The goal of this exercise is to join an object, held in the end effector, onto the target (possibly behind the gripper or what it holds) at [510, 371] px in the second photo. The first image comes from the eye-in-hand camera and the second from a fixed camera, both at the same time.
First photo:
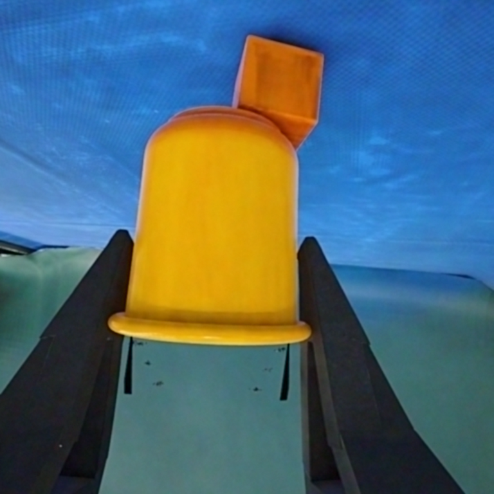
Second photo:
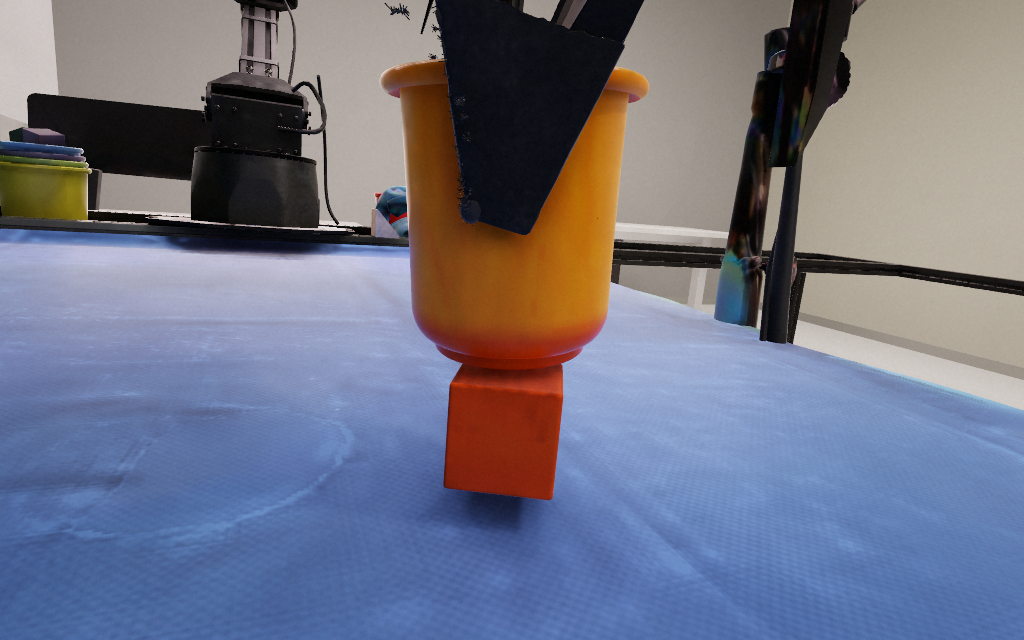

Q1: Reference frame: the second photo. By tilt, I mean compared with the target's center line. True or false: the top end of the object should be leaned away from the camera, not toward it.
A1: True
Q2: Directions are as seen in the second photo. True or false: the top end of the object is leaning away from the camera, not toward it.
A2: False
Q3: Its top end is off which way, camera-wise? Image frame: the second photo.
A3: Toward the camera.
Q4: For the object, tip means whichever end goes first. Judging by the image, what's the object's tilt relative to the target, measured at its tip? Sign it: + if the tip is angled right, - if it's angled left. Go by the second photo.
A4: 3°
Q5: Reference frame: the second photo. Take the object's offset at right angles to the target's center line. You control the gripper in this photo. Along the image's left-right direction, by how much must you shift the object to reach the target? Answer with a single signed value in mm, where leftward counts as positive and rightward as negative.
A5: -1.0 mm
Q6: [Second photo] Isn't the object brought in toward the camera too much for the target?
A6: No
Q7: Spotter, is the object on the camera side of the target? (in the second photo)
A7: No
